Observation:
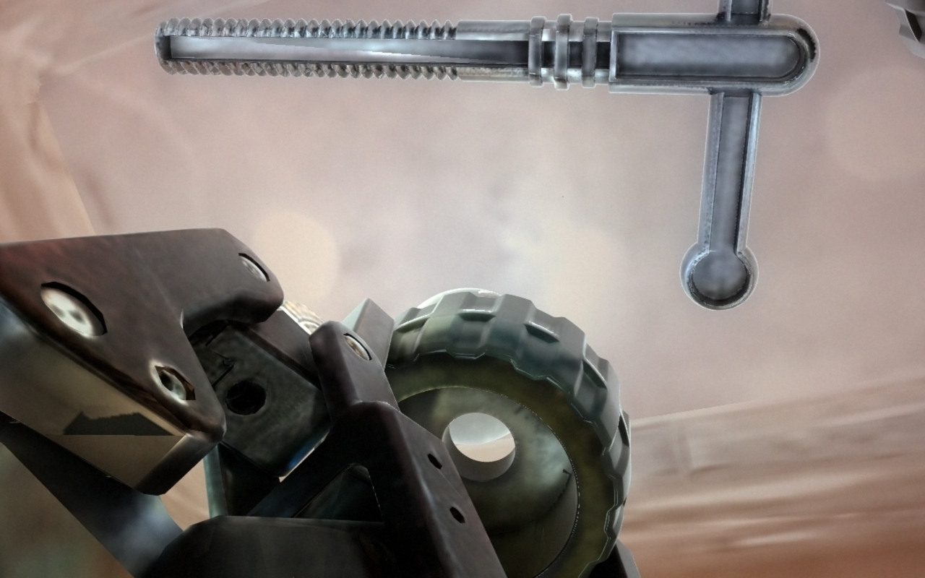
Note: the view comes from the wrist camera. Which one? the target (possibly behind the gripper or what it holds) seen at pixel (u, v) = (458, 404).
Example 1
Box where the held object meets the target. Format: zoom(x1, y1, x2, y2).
zoom(260, 178, 660, 578)
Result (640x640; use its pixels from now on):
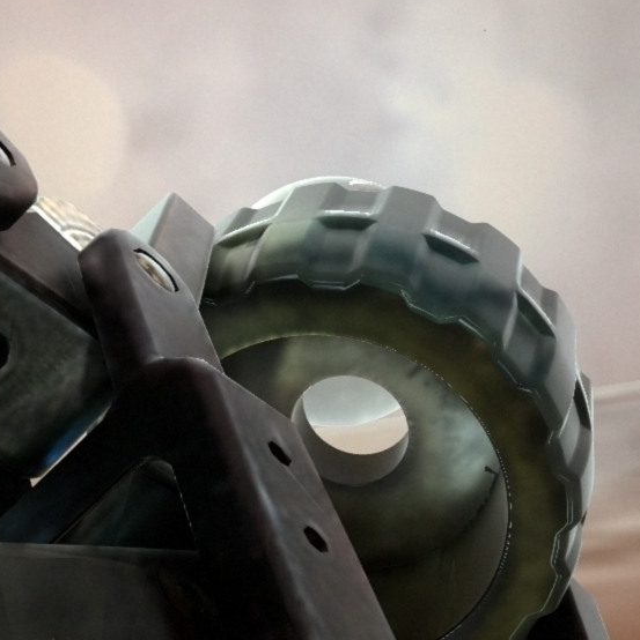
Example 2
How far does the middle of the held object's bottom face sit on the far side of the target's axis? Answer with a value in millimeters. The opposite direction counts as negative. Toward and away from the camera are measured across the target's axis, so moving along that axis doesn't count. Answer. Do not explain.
0.5
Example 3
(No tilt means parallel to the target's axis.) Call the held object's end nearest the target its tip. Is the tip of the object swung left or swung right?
It's swung right.
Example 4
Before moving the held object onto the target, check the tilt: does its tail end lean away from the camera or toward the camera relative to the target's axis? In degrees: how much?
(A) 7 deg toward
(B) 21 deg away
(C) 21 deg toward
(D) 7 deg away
A
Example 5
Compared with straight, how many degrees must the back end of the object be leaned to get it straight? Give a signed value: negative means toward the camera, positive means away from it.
+7°
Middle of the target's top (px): [317, 362]
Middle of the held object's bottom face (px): [359, 399]
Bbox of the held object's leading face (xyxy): [139, 179, 592, 602]
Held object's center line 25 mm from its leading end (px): [330, 487]
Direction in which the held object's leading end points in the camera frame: [0.16, -0.26, 0.95]
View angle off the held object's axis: 25 deg
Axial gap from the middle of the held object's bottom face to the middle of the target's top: 5.8 mm
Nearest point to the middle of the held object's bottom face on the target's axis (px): [311, 383]
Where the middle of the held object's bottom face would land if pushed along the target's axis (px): [364, 377]
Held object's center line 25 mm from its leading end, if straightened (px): [335, 511]
